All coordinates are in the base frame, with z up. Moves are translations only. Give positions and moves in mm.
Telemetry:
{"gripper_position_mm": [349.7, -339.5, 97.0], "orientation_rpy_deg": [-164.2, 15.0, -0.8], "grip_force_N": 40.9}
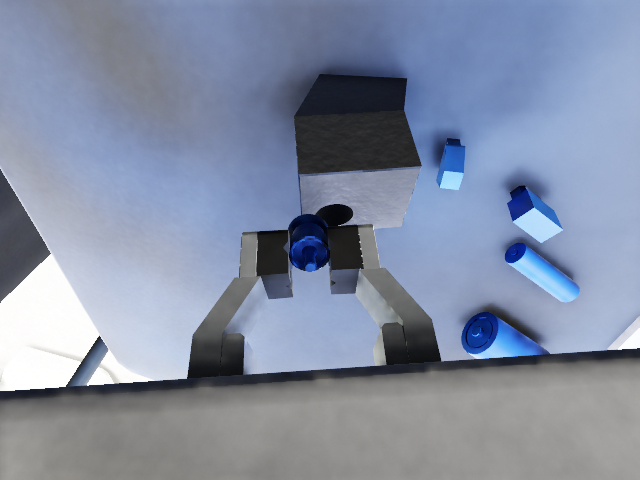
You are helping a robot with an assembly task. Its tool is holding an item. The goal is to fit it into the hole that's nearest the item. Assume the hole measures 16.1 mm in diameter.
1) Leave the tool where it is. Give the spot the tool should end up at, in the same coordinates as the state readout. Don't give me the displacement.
[349.7, -339.5, 97.0]
